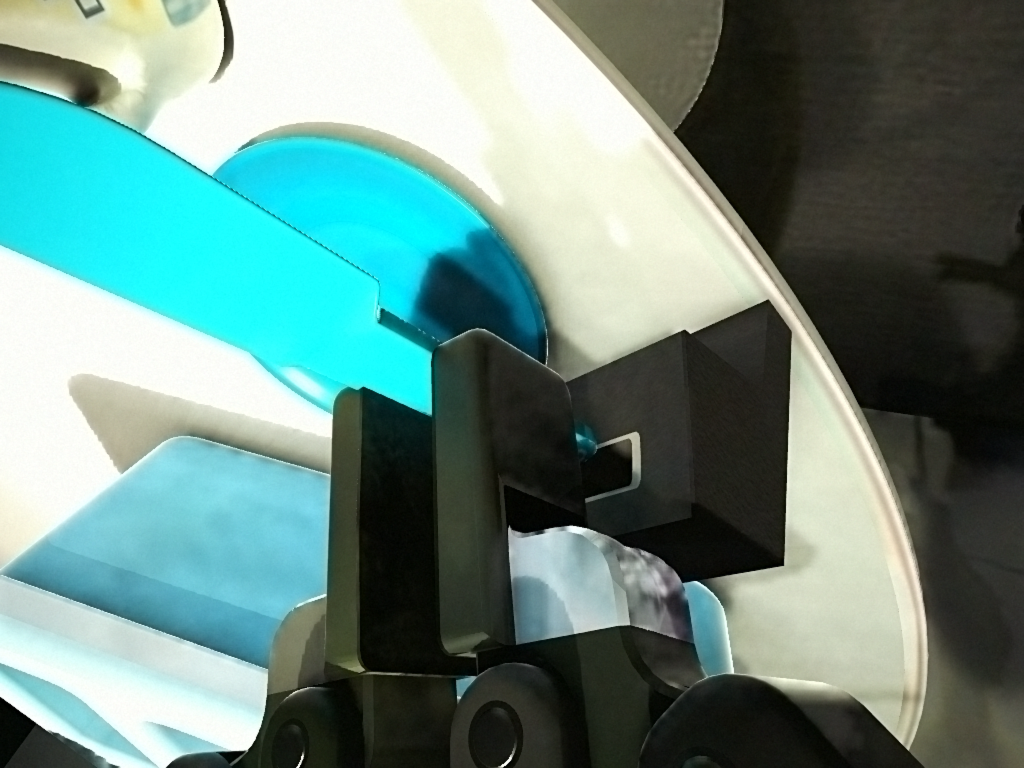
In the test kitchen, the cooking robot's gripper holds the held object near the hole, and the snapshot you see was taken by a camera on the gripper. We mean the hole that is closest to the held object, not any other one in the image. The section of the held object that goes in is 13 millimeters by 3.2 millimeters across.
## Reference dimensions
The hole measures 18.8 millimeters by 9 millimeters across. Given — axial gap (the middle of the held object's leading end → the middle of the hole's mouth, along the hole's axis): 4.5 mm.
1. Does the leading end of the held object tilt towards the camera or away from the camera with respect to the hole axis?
Away

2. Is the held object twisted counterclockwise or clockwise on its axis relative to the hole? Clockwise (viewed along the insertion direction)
Counterclockwise

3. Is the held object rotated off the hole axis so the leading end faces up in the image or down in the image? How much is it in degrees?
1° up

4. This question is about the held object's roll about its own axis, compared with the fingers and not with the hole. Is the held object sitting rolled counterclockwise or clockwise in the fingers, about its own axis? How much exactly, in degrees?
2° counterclockwise

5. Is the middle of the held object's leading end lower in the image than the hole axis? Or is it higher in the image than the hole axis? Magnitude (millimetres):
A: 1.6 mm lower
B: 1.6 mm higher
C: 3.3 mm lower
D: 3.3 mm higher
B

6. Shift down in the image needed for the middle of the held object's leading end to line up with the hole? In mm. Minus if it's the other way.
1.6
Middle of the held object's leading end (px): [578, 457]
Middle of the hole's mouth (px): [590, 473]
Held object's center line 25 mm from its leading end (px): [489, 412]
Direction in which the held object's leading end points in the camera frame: [0.59, 0.34, 0.73]
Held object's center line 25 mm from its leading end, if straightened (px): [470, 400]
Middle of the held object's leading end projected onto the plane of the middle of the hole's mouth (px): [594, 466]
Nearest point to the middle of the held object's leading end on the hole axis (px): [573, 465]
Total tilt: 13°
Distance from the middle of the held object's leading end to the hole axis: 1.6 mm
